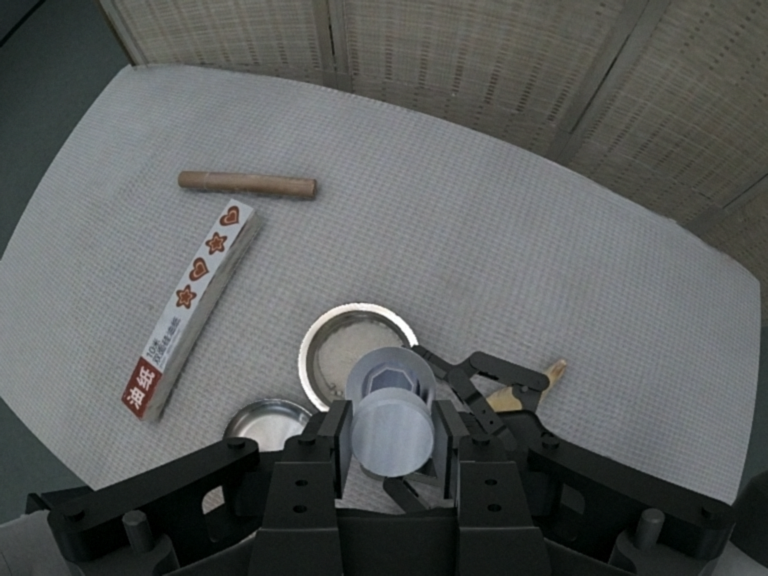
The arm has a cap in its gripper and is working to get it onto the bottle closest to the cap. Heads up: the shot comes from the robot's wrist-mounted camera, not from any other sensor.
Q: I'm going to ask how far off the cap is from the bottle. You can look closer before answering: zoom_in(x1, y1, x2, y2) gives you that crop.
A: zoom_in(320, 320, 510, 510)
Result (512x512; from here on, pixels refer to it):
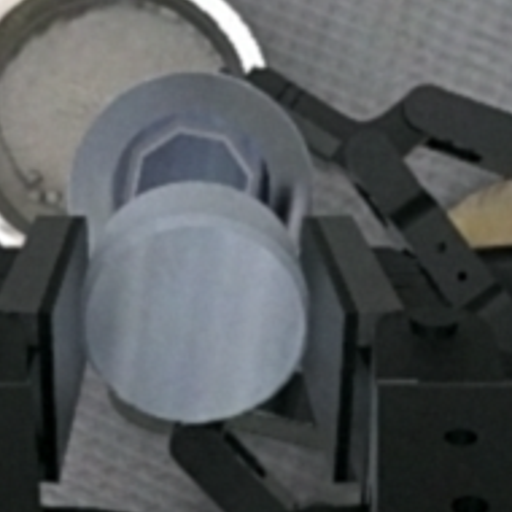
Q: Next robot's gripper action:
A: Tilt the cap's upper end 18.1° up in the image, pivoting on its leading end. Shift the cap 15.3 mm up in the image. Then guide it straight on.
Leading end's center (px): (194, 281)
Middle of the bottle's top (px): (192, 187)
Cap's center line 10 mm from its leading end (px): (194, 307)
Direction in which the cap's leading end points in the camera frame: [0.02, -0.02, 1.00]
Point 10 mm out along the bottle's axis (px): (192, 185)
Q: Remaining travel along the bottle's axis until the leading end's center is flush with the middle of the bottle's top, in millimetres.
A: Can't tell exactly when looking along the axis: roughly 35 to 55 mm. A look from the side would settle it.
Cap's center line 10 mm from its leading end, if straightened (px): (195, 286)
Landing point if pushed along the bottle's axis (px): (192, 268)
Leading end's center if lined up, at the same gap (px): (194, 179)
